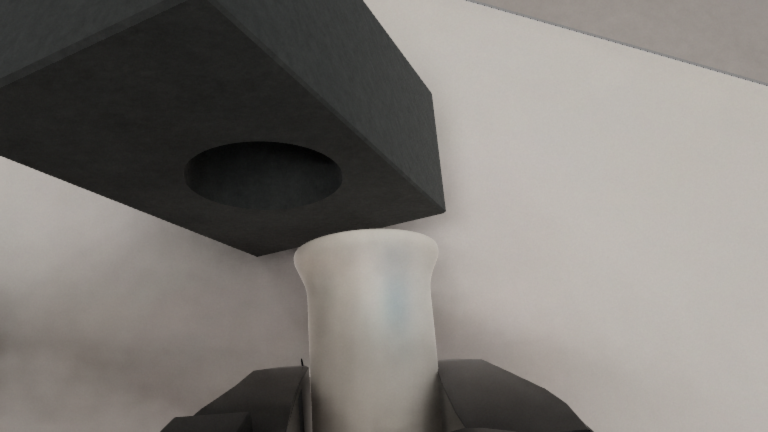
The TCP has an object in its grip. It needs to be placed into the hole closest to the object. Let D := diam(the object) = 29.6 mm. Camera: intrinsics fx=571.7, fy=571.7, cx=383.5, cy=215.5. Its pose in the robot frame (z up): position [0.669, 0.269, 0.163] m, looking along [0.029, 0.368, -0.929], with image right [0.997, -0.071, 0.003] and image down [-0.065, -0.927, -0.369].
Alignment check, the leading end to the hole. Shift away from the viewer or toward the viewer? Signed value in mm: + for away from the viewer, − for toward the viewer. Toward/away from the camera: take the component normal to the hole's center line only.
0
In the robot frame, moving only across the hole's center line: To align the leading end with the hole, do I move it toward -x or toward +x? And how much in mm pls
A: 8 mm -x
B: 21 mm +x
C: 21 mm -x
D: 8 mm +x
C
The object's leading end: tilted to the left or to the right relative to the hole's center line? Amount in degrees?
1° left
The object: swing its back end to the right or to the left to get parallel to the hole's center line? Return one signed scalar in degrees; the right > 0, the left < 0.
-1
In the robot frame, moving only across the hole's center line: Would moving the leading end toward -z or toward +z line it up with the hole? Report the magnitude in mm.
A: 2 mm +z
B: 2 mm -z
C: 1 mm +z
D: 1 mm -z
A
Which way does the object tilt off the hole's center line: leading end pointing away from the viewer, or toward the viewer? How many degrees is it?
1° toward
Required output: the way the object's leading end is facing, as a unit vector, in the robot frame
[-0.01, 1.00, 0.02]
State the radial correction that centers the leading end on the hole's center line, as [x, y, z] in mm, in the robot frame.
[-20.5, 0.0, 2.1]
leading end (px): (366, 251)
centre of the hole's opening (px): (265, 179)
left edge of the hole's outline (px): (184, 181)
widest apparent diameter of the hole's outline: 160 px
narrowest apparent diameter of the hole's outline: 68 px
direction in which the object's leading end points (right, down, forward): [-0.08, -0.93, 0.35]
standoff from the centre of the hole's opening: 17 mm
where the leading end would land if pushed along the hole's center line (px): (361, 177)
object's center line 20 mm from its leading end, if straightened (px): (372, 349)
